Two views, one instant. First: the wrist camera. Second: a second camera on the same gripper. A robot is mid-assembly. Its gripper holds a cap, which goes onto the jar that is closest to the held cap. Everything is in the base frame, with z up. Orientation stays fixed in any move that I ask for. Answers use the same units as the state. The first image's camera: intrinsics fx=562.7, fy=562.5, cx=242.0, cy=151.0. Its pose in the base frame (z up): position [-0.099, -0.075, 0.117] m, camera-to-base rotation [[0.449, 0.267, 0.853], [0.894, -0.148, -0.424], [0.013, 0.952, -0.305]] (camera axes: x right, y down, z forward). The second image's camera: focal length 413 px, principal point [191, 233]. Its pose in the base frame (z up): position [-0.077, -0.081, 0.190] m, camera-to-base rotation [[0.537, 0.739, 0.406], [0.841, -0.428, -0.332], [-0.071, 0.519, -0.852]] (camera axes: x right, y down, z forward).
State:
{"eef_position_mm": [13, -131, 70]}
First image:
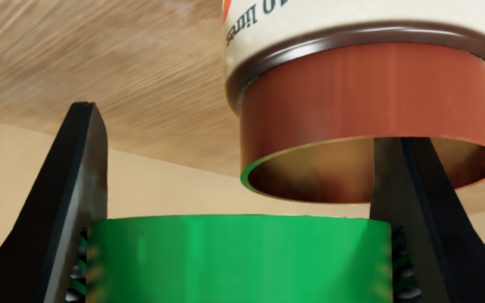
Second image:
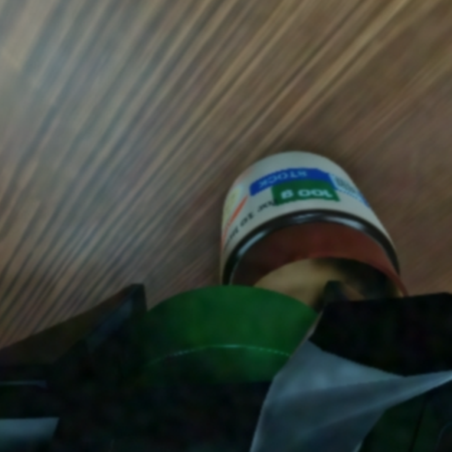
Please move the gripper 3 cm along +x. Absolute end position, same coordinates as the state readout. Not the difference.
[43, -131, 70]
